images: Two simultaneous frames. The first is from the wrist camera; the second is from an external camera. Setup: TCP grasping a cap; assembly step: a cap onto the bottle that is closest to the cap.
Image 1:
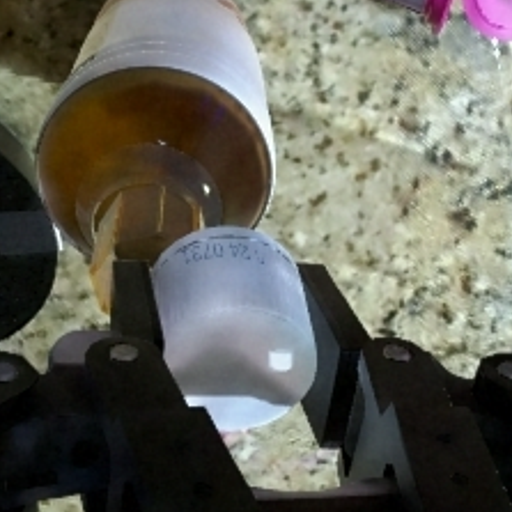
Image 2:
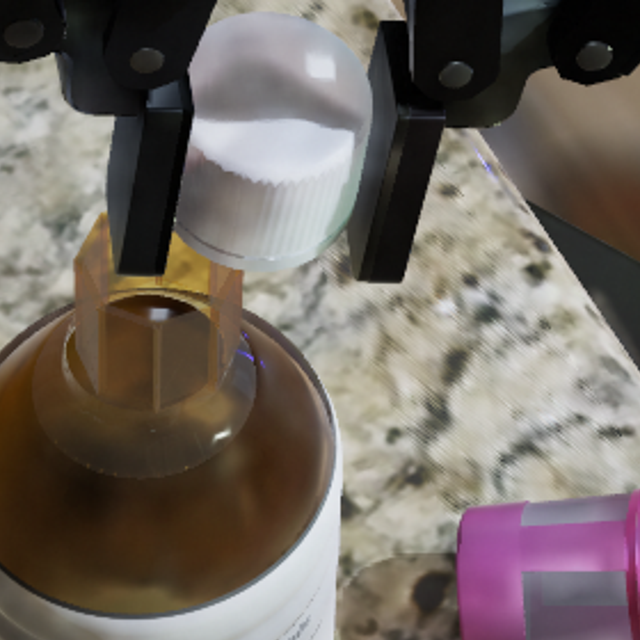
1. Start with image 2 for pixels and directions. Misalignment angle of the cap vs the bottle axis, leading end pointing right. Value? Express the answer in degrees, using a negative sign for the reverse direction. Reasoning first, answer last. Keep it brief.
Leading end at (255, 185)
20 mm back along its center line: (267, 110)
If it were straight, that would be at (258, 101)
The difference has a component of 9.0 px right
At about 6.84 px/mm, that's 9.0 / 6.84 = 1.3 mm
Its tail end leans asin(1.3 / 20) = 4° that way, so its leading end points left
=> -4
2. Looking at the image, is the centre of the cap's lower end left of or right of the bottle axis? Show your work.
Leading end at (255, 185), bottle at (158, 261)
Gap along the axis ≈ 10.0 mm
Pushed straight on, it lands at (253, 226)
Its miss has a component of 93.9 px right
Scale that way ≈ 6.54 px/mm
Offset = 93.9 / 6.54 = 14.4 mm
=> right
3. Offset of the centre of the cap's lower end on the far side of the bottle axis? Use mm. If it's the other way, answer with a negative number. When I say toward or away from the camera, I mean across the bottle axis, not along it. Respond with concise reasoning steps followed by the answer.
Image 2: leading end at (255, 185), bottle at (158, 261)
Image 1: leading end at (224, 291), bottle at (149, 282)
Let g be the gap along the axis, d the offset away from image 2's camera, and s the offset to the right in image 2
s ≈ 14.4 mm
In image 2 it looks 11.4 mm out along the axis: 0.6 g + 0.8 d - 0.02 s = 11.4
In image 1 it looks 0.0 mm out along the axis: 0.52 g - 0.85 d + 0.06 s = 0.0
Solving: g = 10.0 mm, d = 7.1 mm
=> 7.1
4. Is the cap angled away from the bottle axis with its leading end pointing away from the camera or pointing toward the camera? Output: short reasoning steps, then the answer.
Leading end at (255, 185)
20 mm back along its center line: (267, 110)
If it were straight, that would be at (258, 101)
The difference has a component of 9.2 px toward the camera
At about 5.28 px/mm, that's 9.2 / 5.28 = 1.7 mm
Its tail end leans asin(1.7 / 20) = 5° that way, so its leading end points away from the camera
=> away
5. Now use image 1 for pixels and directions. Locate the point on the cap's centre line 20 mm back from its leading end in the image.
(230, 358)
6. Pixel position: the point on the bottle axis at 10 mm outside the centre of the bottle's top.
(146, 308)
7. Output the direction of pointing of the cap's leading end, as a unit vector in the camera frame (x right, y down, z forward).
[0.06, -0.58, 0.81]
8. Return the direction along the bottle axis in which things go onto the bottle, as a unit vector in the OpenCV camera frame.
[0.11, -0.50, 0.86]
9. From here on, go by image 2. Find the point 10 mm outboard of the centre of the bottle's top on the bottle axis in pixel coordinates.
(159, 220)
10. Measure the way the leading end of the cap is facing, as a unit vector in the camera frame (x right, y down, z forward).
[-0.06, 0.49, 0.87]
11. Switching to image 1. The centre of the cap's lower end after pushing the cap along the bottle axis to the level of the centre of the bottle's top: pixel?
(223, 265)
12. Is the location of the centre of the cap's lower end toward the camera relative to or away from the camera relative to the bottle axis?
toward
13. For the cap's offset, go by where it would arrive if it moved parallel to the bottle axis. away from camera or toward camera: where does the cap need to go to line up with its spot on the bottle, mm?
away from camera, 4.8 mm
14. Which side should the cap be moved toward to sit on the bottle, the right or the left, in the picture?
left
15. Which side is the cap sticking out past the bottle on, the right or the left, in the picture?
right
